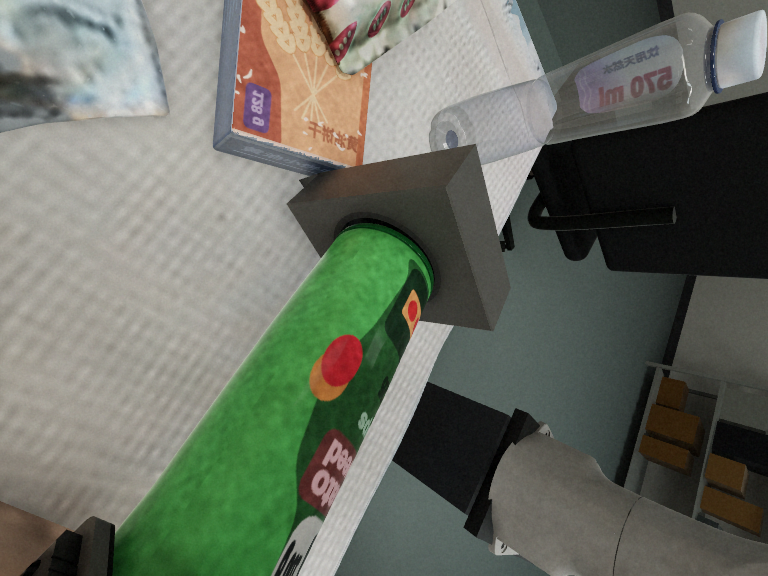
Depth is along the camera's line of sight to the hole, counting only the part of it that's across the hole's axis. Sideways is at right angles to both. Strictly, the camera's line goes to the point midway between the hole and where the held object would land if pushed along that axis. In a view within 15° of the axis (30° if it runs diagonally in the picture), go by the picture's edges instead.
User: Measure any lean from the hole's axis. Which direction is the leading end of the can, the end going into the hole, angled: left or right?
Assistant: left

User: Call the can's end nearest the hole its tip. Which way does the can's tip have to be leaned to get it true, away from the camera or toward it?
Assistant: Toward

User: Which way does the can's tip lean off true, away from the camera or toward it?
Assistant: Away

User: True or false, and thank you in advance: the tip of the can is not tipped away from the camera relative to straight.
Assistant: False
